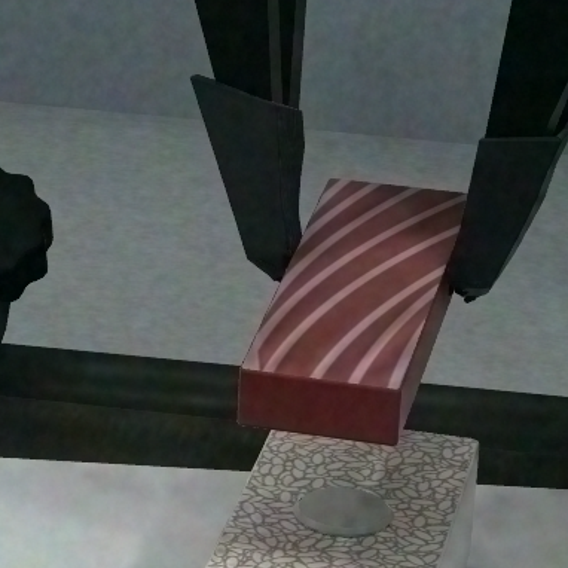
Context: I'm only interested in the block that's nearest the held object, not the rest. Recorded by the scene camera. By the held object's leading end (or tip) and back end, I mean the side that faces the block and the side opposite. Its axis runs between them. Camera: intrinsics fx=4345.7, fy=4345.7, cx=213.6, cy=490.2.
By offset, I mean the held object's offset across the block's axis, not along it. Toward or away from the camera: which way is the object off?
Away from the camera
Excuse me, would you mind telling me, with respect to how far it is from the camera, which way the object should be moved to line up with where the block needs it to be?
Nearer the camera
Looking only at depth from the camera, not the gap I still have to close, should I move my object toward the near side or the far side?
Toward the near side.
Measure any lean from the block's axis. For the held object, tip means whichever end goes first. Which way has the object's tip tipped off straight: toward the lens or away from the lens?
Away from the lens, by 2°.
